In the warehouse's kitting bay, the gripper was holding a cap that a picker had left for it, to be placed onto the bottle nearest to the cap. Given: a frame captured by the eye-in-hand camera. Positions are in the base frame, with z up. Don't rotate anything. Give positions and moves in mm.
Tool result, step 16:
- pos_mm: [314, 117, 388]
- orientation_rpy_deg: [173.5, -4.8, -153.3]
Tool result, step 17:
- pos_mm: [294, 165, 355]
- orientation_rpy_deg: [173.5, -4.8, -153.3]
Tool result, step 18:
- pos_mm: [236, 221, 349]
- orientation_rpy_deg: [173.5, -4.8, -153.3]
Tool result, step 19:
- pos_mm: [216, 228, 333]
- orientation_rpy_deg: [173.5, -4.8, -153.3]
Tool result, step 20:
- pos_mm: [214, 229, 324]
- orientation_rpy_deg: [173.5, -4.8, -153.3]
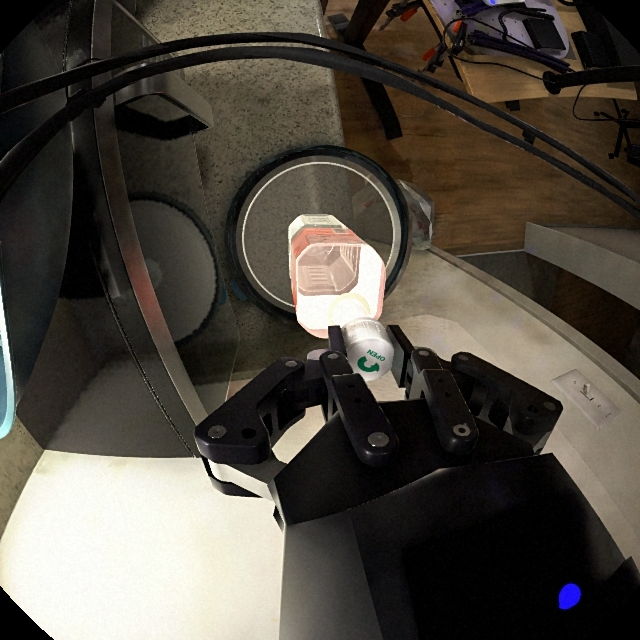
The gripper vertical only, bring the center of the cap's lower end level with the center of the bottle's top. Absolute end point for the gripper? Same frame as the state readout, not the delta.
[214, 229, 304]
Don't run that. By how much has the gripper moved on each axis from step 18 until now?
[-22, 8, -25]
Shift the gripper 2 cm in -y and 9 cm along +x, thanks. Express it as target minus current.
[90, -20, 0]
